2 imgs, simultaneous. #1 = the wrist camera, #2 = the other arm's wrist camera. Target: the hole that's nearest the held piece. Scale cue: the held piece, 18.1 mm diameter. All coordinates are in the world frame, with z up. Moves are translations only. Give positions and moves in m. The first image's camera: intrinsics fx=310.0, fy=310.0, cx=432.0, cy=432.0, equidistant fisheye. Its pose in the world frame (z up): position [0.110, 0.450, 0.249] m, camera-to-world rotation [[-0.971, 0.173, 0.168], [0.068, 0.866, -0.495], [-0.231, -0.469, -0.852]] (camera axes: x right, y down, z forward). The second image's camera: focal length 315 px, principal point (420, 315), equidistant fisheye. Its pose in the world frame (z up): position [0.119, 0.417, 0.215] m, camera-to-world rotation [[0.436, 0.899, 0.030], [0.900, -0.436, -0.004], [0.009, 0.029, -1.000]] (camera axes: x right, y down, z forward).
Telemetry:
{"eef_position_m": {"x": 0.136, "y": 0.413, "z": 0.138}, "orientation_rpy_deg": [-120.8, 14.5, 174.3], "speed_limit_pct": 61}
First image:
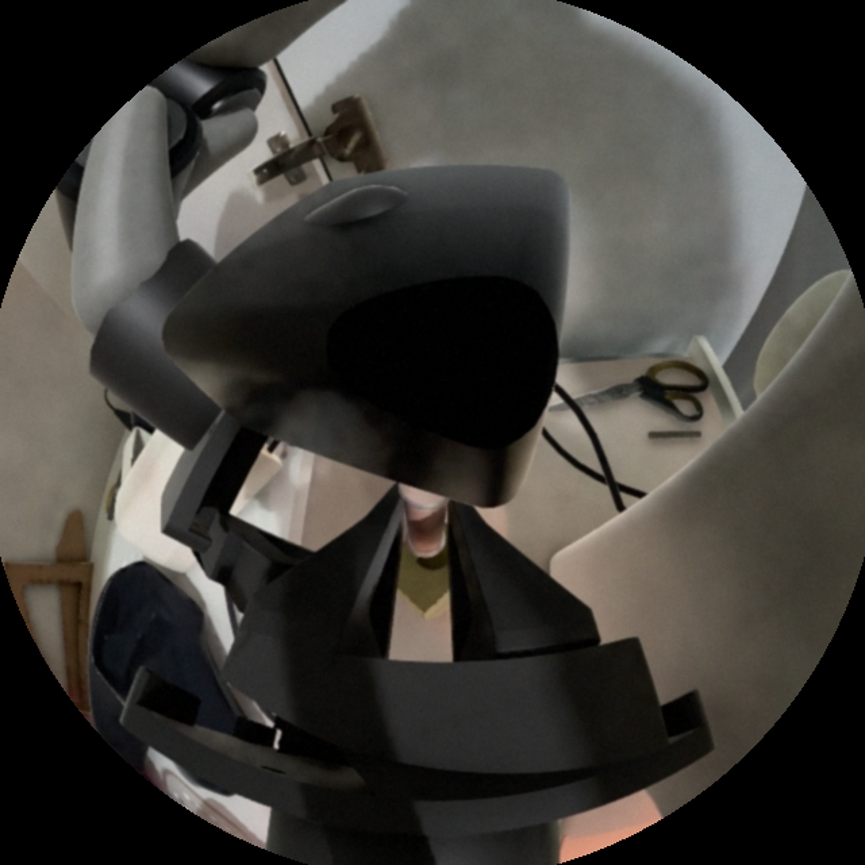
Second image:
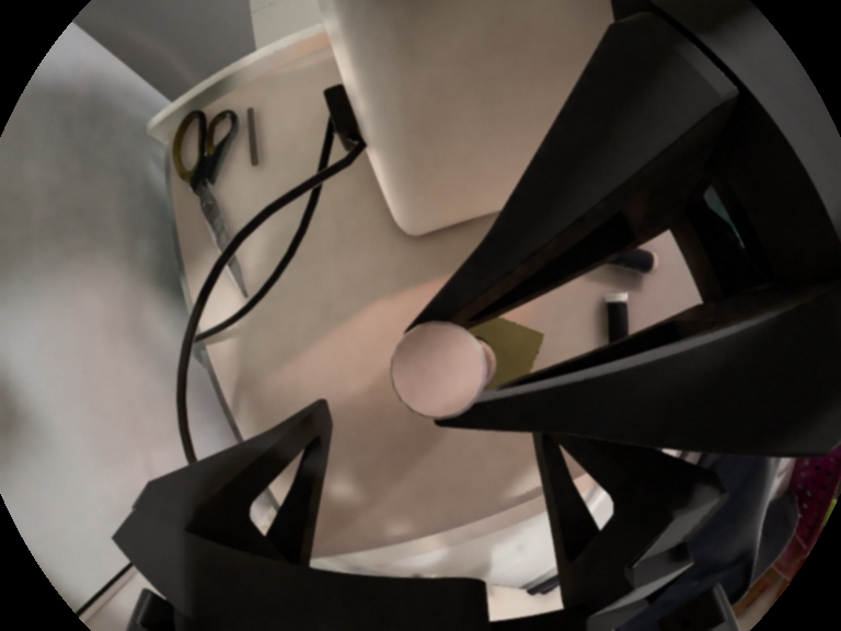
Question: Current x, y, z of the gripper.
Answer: {"x": 0.136, "y": 0.413, "z": 0.138}

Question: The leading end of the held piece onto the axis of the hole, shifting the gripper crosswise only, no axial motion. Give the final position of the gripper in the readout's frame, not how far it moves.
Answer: {"x": 0.132, "y": 0.411, "z": 0.137}

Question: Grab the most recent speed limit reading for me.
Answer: 61%
